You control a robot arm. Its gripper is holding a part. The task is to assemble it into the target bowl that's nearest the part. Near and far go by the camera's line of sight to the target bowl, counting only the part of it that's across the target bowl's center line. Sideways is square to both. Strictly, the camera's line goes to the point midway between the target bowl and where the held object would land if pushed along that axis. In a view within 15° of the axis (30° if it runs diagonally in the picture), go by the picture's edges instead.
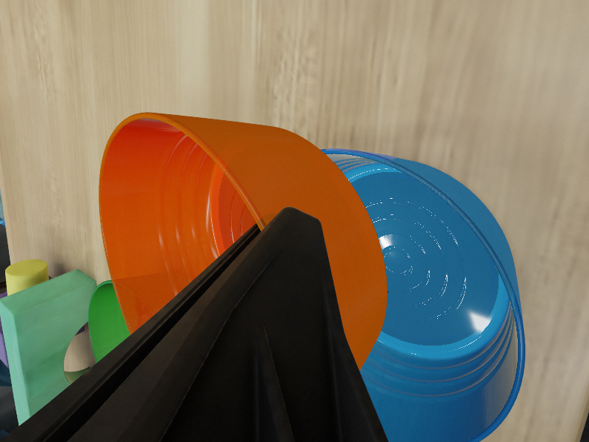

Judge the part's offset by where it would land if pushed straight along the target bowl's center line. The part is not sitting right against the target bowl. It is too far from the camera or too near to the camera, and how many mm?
Too far from the camera, by 2.4 mm.
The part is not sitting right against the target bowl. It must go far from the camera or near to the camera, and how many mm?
Near to the camera, by 2.4 mm.
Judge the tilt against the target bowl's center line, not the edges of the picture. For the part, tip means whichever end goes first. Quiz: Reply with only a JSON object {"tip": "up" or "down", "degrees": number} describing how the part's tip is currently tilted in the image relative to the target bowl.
{"tip": "down", "degrees": 3}
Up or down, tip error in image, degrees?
Down 3°
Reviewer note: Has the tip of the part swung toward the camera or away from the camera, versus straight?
The tip has swung 8° toward the camera.
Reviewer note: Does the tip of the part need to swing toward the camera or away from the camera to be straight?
The tip needs to swing 8° away from the camera.
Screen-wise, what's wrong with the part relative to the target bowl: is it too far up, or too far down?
It's too far up on the screen.
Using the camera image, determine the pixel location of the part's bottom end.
[283, 246]
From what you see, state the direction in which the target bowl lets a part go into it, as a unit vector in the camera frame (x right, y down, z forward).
[0.66, -0.19, 0.73]
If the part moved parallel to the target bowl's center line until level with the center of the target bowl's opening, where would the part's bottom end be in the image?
[299, 237]
